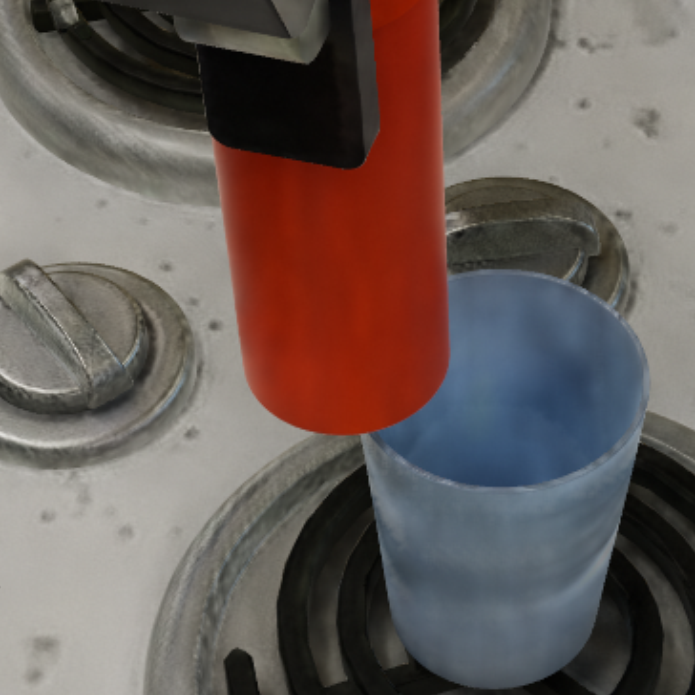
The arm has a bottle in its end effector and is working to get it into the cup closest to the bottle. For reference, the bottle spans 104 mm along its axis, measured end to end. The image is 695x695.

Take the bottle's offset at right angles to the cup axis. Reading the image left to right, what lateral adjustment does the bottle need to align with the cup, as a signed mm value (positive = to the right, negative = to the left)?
+25 mm

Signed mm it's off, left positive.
25 mm
